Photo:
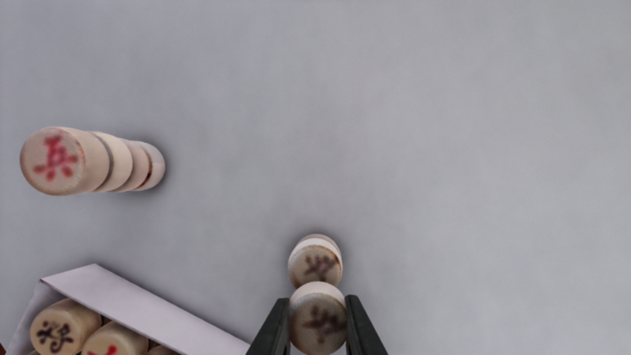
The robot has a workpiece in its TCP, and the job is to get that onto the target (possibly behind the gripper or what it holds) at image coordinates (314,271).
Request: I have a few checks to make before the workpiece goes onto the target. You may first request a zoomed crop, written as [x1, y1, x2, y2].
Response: [230, 185, 400, 355]
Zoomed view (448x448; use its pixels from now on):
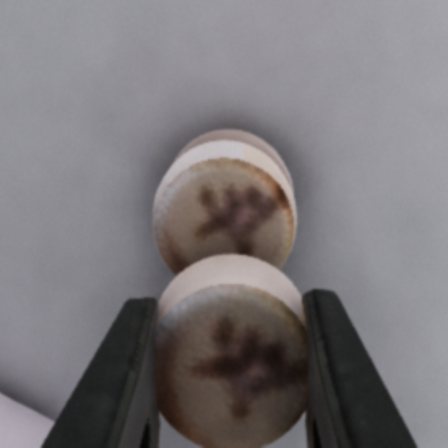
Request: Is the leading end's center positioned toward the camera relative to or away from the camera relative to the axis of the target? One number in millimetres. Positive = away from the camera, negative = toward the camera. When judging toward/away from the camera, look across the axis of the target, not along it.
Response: 13.5
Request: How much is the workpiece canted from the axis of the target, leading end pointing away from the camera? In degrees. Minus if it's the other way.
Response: 3
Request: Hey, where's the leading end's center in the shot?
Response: [231, 328]
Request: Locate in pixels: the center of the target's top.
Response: [223, 228]
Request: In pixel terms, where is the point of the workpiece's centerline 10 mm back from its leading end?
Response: [231, 370]
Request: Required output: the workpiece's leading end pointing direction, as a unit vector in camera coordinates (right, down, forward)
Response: [0.02, 0.01, 1.00]
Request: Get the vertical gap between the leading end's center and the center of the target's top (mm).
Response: 7.0 mm
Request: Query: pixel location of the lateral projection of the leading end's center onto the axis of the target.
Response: [223, 249]
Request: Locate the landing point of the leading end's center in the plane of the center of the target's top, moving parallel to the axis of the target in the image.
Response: [231, 302]
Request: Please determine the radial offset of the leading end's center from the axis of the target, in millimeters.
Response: 13.6 mm
